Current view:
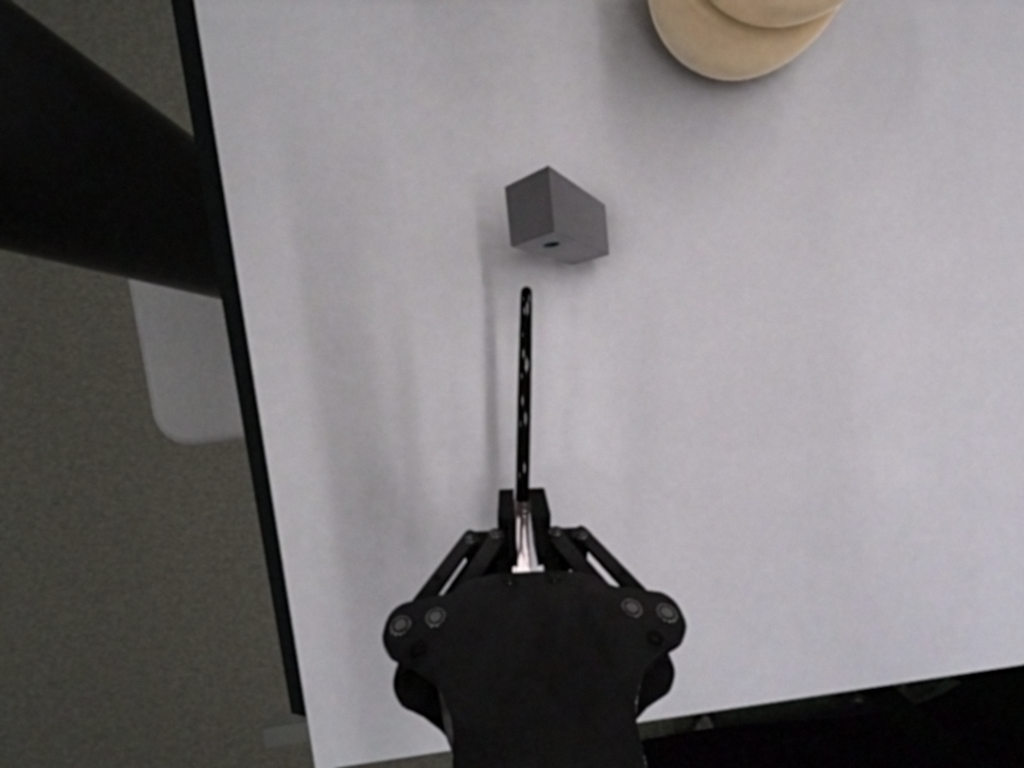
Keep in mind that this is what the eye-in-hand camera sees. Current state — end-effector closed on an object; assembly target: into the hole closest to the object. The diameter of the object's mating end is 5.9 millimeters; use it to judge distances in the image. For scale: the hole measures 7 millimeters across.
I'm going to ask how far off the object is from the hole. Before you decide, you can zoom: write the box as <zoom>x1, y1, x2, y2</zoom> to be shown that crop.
<zoom>430, 230, 570, 370</zoom>
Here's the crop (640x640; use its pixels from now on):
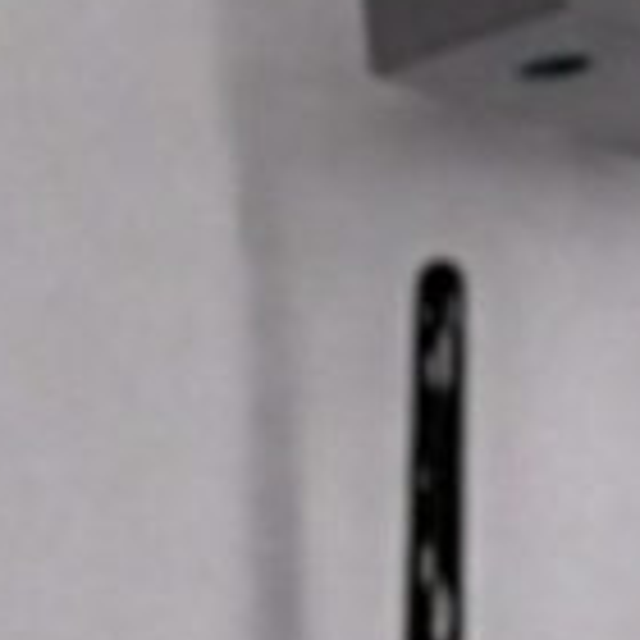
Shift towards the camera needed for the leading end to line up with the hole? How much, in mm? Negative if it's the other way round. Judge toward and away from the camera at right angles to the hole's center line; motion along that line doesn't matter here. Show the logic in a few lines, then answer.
Leading end at x=441, y=257, hole at x=555, y=67
Gap along the axis ≈ 19.4 mm
Pushed straight in, it lands at x=421, y=58
Its miss has a component of 27.3 px closer to the camera
Scale that way ≈ 3.13 px/mm
Offset = 27.3 / 3.13 = 8.7 mm
Answer: -8.7
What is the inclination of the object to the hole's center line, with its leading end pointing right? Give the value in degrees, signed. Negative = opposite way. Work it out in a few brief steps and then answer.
Leading end at x=441, y=257
30 mm back along its center line: x=435, y=560
If it were straight, that would be at x=471, y=558
The difference has a component of 36.0 px left
At about 9.93 px/mm, that's 36.0 / 9.93 = 3.6 mm
Its back end leans asin(3.6 / 30) = 7° that way, so its leading end points right
Answer: 7
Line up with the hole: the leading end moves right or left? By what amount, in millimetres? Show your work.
Leading end at x=441, y=257, hole at x=555, y=67
Gap along the axis ≈ 19.4 mm
Pushed straight in, it lands at x=421, y=58
Its miss has a component of 132.6 px left
Scale that way ≈ 9.98 px/mm
Offset = 132.6 / 9.98 = 13.3 mm
Answer: Right, 13.3 mm
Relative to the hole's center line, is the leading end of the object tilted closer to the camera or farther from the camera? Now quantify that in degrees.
Closer, 1 deg
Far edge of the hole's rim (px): x=554, y=78
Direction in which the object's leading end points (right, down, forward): [0.01, -1.00, -0.09]
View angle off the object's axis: 80 deg
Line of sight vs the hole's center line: 73 deg
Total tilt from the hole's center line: 7 deg
